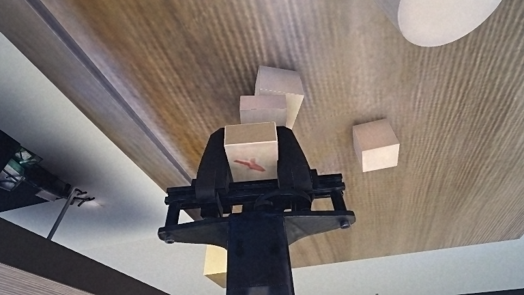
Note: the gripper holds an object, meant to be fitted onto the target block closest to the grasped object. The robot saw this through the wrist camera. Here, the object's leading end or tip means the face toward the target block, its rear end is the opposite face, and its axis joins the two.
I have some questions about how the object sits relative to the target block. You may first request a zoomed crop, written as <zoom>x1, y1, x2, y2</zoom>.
<zoom>200, 80, 330, 210</zoom>
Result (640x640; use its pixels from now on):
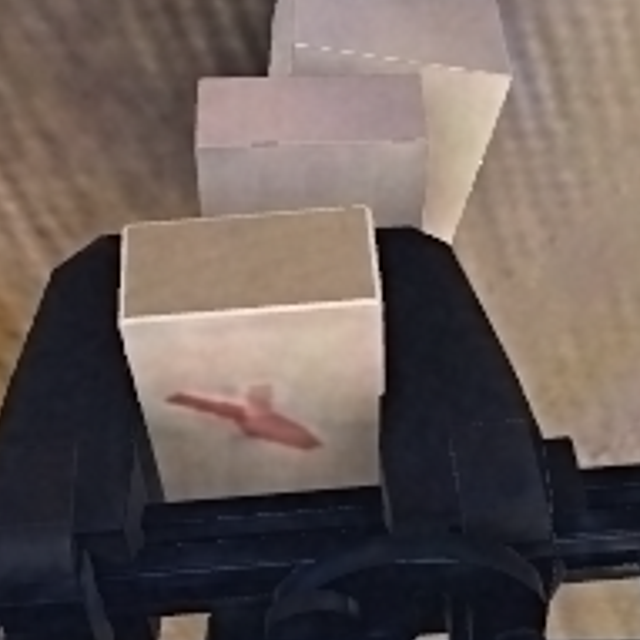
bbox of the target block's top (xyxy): [191, 139, 432, 447]

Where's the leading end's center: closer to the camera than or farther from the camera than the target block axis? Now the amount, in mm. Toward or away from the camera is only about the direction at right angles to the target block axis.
closer, 3 mm
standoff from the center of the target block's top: 13 mm

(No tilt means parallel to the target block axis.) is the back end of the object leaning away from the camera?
yes
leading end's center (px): (267, 370)
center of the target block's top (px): (313, 312)
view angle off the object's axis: 53.1°
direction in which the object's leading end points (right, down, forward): [-0.06, -0.78, 0.62]
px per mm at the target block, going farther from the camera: 4.9
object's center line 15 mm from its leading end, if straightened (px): (267, 460)

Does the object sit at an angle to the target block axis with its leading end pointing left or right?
left

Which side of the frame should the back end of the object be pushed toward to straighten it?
Left

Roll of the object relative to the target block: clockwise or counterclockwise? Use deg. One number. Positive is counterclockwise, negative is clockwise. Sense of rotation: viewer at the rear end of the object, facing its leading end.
2.7

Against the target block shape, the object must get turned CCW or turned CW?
CW
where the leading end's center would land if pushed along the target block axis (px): (267, 298)

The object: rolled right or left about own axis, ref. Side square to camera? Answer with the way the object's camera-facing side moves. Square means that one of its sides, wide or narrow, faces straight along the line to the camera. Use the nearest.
left
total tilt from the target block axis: 4.8°
